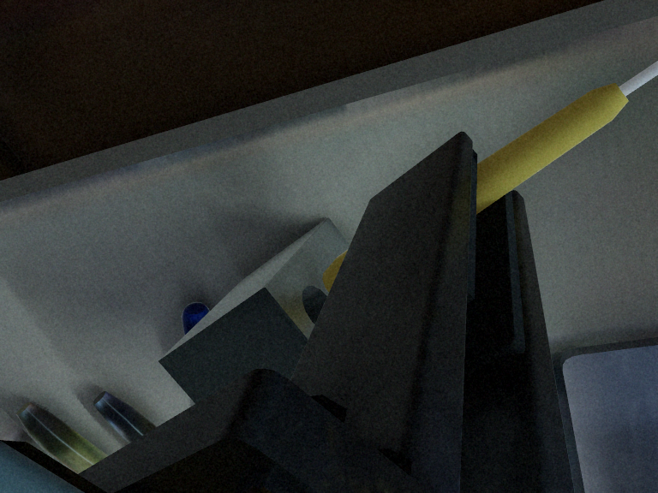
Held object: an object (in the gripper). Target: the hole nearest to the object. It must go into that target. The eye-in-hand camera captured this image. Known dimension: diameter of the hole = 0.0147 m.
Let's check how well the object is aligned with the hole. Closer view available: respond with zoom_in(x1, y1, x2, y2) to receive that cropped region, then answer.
zoom_in(230, 210, 380, 360)
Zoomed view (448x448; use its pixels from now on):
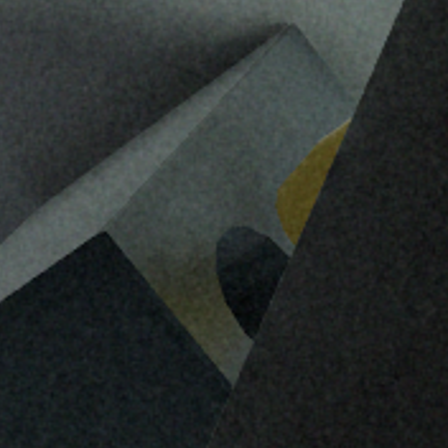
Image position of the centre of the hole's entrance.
[269, 294]
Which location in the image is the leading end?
[297, 229]
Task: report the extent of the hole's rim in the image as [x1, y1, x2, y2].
[215, 226, 320, 364]
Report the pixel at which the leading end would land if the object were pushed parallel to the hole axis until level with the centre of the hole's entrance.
[266, 250]
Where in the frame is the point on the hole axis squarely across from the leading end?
[301, 274]
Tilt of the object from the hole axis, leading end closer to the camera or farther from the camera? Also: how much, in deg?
farther, 7°
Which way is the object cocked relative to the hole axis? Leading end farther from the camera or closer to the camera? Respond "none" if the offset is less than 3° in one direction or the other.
farther
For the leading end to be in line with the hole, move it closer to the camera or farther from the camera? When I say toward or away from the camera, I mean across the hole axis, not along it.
closer
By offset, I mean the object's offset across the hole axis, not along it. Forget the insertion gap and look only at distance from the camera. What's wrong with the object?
Too far from the camera.
